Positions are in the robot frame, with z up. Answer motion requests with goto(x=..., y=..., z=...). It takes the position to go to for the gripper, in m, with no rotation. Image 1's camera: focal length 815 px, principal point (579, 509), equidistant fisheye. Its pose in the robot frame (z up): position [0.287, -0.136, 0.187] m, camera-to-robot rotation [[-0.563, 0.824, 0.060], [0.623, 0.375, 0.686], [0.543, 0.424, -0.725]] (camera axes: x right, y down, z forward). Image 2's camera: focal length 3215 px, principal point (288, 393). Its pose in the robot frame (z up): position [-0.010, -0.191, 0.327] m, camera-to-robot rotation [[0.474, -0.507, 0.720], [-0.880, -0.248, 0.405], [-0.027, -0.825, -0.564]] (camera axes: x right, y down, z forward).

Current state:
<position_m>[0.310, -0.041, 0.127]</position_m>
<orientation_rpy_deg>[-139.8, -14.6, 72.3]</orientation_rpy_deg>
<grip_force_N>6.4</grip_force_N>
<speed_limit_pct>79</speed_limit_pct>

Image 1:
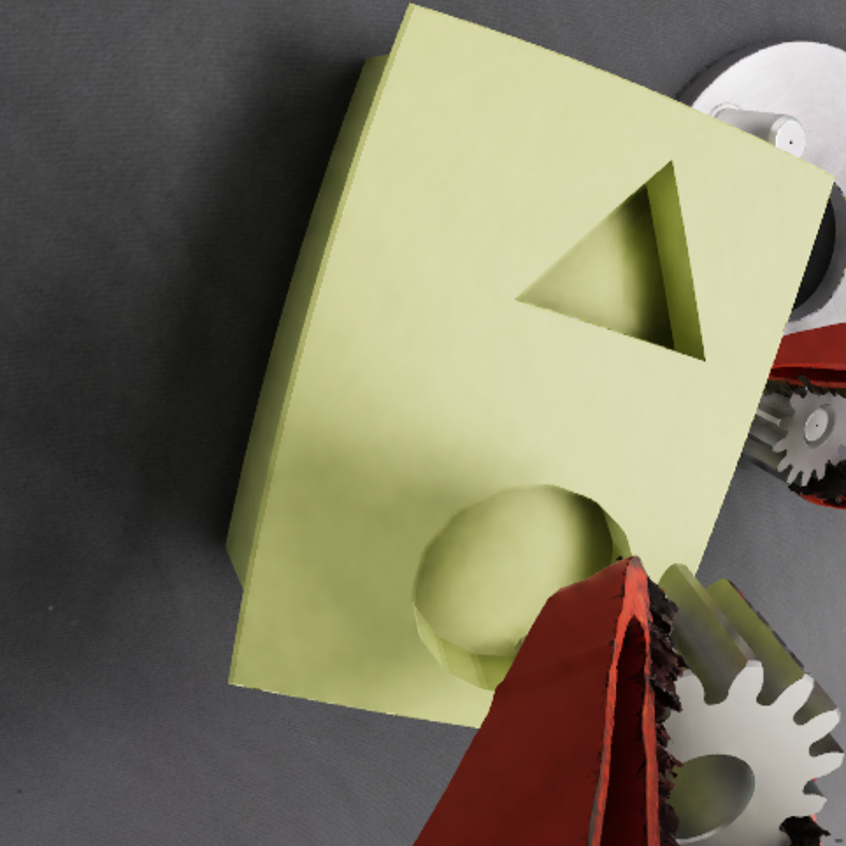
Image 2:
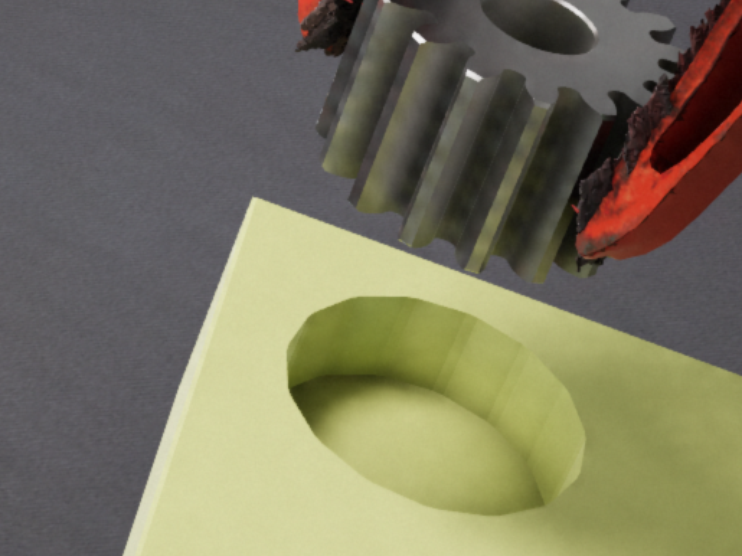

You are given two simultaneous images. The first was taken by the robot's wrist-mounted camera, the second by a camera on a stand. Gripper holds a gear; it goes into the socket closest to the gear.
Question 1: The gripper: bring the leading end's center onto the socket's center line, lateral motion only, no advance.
goto(x=0.316, y=-0.047, z=0.124)

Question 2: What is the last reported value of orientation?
[-139.8, -14.6, 72.3]
